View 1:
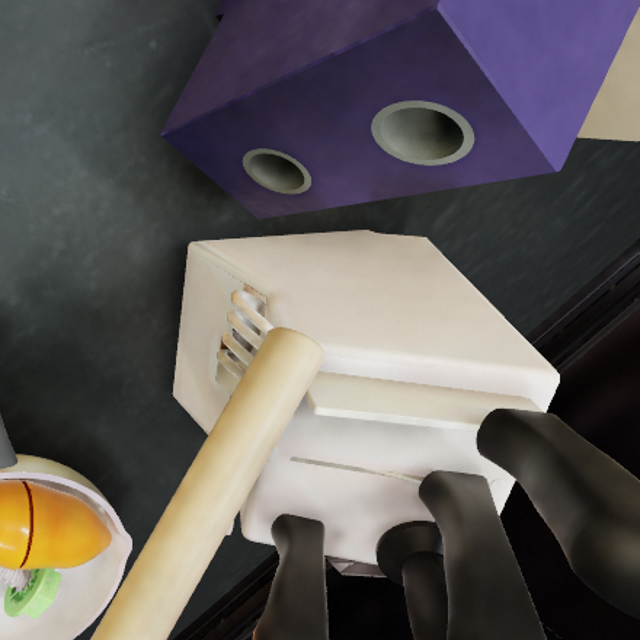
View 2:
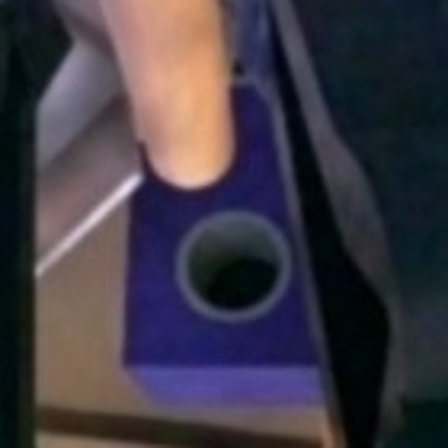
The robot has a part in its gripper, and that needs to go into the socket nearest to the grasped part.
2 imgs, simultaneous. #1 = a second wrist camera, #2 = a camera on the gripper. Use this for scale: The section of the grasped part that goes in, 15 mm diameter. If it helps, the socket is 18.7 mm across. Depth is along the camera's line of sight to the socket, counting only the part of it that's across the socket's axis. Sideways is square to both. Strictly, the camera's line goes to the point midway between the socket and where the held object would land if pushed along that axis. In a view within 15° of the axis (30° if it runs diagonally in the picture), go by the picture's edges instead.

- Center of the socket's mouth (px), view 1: (420, 134)
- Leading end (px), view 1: (298, 340)
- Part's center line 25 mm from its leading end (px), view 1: (249, 427)
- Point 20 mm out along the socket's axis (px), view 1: (384, 206)
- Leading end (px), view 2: (191, 147)
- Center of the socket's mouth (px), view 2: (233, 265)
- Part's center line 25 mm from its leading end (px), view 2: (179, 100)
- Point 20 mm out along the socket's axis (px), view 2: (222, 241)
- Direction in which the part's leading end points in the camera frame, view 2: [0.03, 0.28, 0.96]
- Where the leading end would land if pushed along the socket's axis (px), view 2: (228, 231)
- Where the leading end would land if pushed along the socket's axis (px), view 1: (397, 144)

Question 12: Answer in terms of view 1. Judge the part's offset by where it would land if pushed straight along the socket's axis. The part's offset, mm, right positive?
-4 mm

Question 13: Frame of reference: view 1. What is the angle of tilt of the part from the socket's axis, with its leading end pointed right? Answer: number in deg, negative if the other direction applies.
2

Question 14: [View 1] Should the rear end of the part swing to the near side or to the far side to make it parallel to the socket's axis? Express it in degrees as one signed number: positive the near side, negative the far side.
-3

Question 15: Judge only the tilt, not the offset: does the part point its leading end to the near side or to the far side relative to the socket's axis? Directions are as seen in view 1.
Far side

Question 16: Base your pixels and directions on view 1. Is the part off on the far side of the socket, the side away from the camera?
Yes
